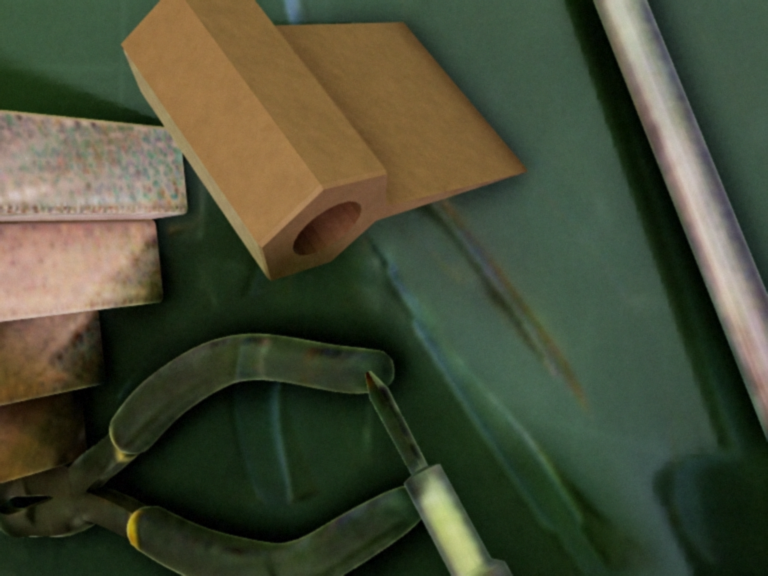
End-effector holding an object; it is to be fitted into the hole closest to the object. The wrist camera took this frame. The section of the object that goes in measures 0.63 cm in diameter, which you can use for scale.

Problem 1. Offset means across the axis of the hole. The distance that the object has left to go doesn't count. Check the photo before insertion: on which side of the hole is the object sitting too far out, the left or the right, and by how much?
The left, 5.5 mm
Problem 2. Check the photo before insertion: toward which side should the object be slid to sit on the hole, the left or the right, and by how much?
The right, 5.5 mm
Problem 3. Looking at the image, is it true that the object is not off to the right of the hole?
Yes
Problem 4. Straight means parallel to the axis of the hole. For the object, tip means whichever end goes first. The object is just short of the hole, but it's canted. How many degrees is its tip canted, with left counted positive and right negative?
-7°
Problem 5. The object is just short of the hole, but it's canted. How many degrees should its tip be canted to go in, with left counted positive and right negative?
+7°
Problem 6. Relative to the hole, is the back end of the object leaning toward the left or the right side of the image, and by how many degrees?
Toward the left side, 7 degrees
